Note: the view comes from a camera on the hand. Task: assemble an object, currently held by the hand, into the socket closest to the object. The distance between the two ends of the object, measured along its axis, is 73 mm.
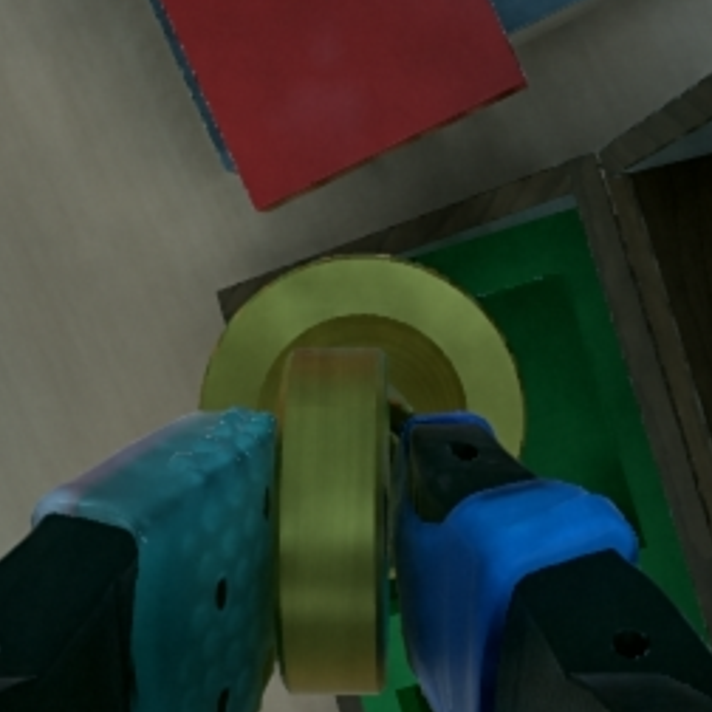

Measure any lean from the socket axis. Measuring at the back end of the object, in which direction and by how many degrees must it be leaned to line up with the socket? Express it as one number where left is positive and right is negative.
+9°

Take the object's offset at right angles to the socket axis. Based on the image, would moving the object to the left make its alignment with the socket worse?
Yes

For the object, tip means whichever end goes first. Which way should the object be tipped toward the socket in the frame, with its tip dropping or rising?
dropping

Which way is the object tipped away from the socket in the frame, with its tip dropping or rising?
rising

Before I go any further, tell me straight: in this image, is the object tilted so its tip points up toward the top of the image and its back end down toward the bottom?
Yes

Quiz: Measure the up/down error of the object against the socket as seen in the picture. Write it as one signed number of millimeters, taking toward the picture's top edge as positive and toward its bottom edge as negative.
+9.0 mm
